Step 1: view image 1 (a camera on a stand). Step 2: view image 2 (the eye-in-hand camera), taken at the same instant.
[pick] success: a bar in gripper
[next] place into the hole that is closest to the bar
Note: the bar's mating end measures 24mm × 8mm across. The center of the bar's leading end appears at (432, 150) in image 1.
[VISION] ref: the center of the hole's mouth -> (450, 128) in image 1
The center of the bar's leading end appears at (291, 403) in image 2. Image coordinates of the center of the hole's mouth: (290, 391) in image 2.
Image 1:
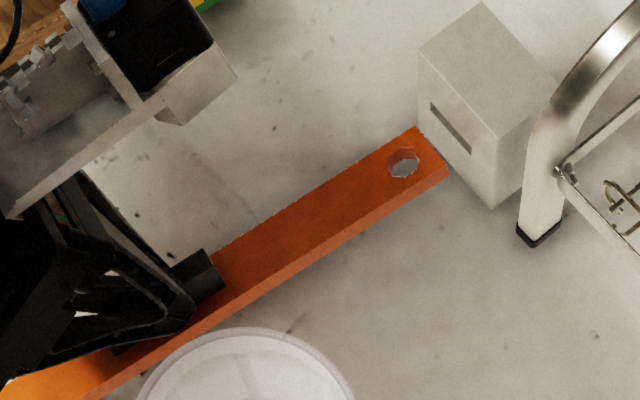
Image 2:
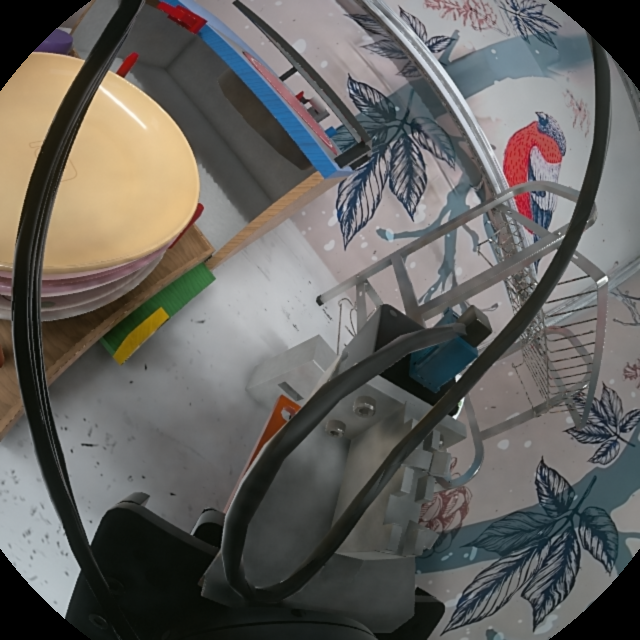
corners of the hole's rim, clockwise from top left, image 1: (430, 101), (471, 147), (471, 156), (430, 110)
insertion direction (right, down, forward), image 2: [0.13, -0.57, 0.81]
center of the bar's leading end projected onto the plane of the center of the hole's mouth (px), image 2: (294, 393)
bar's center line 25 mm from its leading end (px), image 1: (378, 184)
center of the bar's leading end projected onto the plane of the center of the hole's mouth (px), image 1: (455, 132)
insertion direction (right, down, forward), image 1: [0.78, -0.60, 0.16]
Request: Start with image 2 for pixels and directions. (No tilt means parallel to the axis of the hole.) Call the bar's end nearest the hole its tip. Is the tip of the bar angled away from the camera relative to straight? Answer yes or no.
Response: yes
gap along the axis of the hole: 1.16 cm
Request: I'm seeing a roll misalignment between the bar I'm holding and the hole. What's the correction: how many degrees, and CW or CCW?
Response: 18° CW
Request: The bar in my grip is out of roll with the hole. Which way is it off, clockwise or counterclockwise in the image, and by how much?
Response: Counterclockwise, by 18°.
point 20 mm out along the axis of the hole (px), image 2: (285, 410)
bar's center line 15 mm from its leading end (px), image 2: (285, 417)
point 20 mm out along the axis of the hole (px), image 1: (411, 159)
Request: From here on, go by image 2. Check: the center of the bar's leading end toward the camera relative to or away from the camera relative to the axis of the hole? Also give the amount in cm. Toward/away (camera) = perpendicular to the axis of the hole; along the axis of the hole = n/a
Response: 0.05 cm away
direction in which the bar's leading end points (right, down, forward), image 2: [0.24, -0.51, 0.83]
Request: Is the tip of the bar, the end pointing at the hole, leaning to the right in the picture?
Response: Yes
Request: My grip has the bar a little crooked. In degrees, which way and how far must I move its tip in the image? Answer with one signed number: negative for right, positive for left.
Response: 7°
